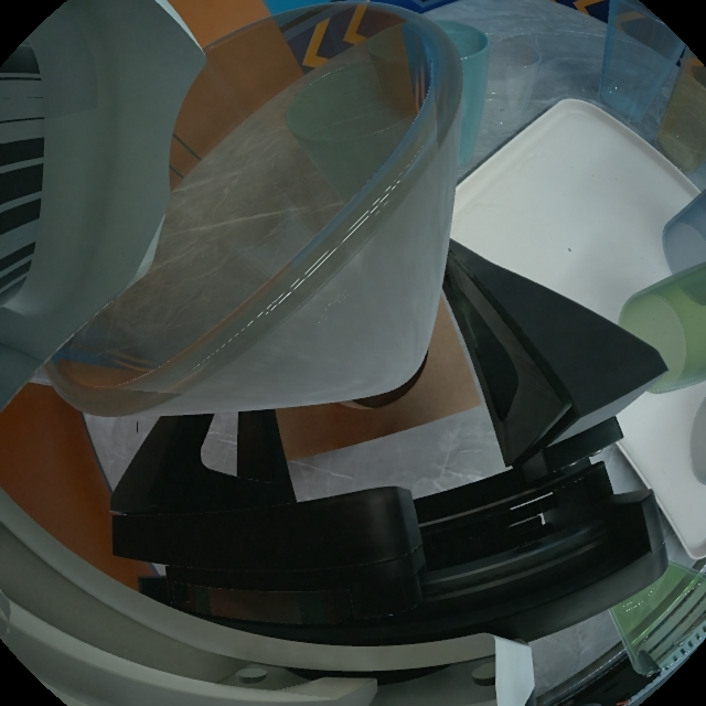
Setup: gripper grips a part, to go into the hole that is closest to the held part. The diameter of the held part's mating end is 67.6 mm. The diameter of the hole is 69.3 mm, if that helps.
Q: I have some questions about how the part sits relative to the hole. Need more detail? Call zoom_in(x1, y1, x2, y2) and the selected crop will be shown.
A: zoom_in(170, 90, 570, 490)
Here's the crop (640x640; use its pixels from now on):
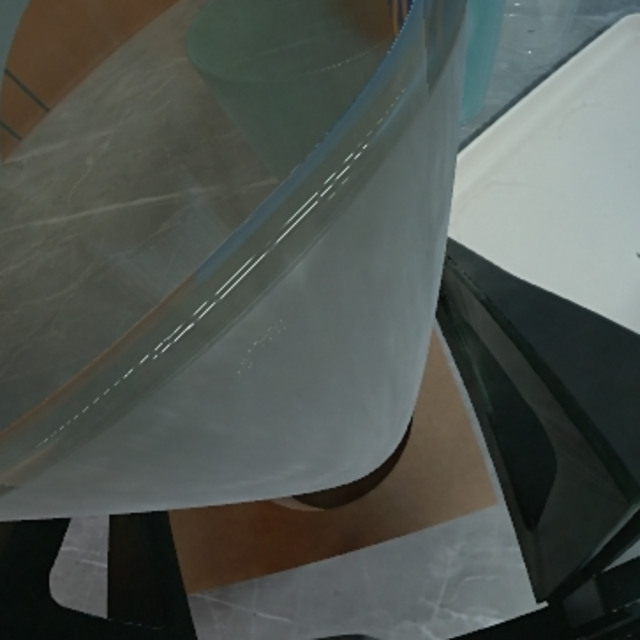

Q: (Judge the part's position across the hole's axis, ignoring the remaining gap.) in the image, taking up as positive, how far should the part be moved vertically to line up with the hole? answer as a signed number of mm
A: -2.5 mm

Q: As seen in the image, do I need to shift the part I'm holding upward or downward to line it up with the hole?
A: downward

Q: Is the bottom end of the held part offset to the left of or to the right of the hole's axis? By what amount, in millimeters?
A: 5.3 mm right

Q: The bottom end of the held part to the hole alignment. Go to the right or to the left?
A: left

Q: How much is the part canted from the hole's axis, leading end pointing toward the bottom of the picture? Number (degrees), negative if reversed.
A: 1.4

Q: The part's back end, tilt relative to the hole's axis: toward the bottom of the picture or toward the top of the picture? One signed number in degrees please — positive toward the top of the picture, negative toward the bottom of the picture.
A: 1.4

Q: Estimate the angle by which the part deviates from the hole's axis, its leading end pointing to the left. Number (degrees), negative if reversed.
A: 0.4
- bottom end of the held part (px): x=323, y=397
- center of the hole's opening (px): x=312, y=408
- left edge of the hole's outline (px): x=219, y=414
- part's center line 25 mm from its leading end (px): x=304, y=376
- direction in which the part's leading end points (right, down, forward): [0.27, 0.19, 0.94]
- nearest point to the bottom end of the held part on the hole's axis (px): x=307, y=405
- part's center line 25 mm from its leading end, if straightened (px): x=303, y=378
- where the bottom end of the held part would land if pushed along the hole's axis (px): x=327, y=400
